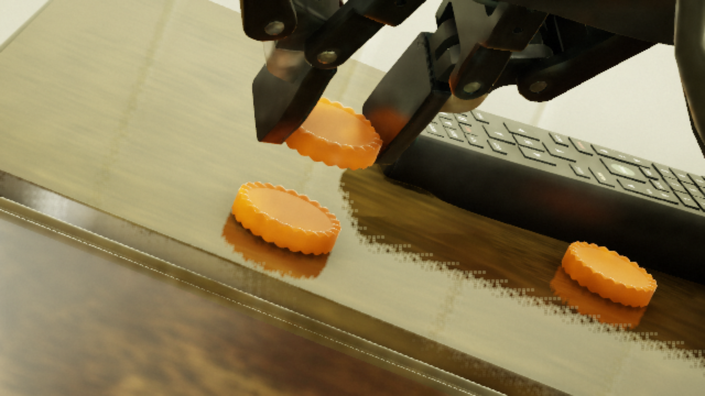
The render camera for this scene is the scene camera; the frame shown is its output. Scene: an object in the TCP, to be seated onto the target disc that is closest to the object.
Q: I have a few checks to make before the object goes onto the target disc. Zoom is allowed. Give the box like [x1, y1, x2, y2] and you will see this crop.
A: [210, 50, 450, 290]
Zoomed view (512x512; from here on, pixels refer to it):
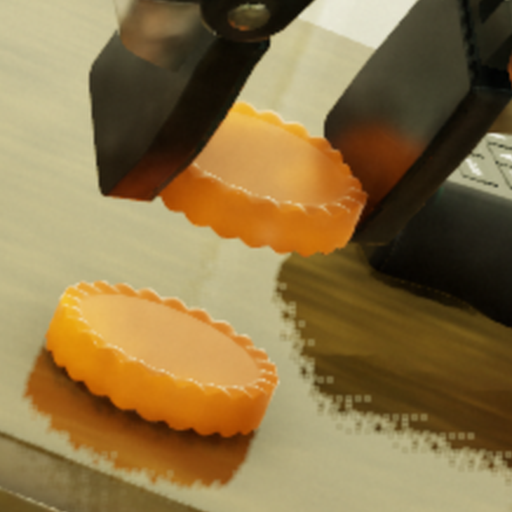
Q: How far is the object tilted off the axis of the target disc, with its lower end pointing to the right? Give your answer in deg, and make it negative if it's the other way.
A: 1
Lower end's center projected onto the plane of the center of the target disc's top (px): (177, 341)
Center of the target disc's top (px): (171, 335)
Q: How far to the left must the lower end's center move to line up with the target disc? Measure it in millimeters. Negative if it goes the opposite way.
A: 1.1
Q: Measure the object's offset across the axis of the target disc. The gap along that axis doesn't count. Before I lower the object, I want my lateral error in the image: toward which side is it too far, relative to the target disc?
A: The right.
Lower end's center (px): (239, 195)
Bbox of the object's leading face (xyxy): [127, 136, 350, 257]
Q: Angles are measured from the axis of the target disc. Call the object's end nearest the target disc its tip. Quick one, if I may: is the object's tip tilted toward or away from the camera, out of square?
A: Away
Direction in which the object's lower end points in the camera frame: [-0.35, 0.84, 0.41]
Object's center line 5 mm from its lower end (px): (252, 163)
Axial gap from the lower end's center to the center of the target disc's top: 22.7 mm
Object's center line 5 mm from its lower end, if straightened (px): (253, 162)
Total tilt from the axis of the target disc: 6°
